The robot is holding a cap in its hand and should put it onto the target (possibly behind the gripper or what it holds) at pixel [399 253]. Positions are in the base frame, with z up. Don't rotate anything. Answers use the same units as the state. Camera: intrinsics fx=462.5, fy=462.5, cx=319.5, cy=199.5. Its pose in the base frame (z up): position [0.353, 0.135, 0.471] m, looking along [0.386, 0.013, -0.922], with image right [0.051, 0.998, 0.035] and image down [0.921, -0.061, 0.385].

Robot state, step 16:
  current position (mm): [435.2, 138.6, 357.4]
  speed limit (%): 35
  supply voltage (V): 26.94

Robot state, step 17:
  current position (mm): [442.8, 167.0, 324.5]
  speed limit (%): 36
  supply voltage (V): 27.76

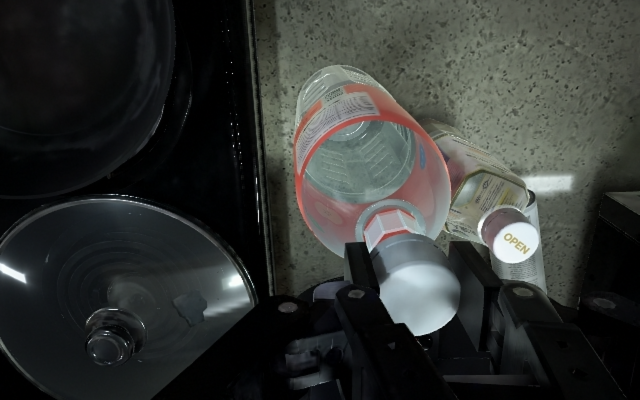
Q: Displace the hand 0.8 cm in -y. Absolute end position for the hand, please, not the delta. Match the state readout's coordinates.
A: [442.8, 159.0, 324.5]
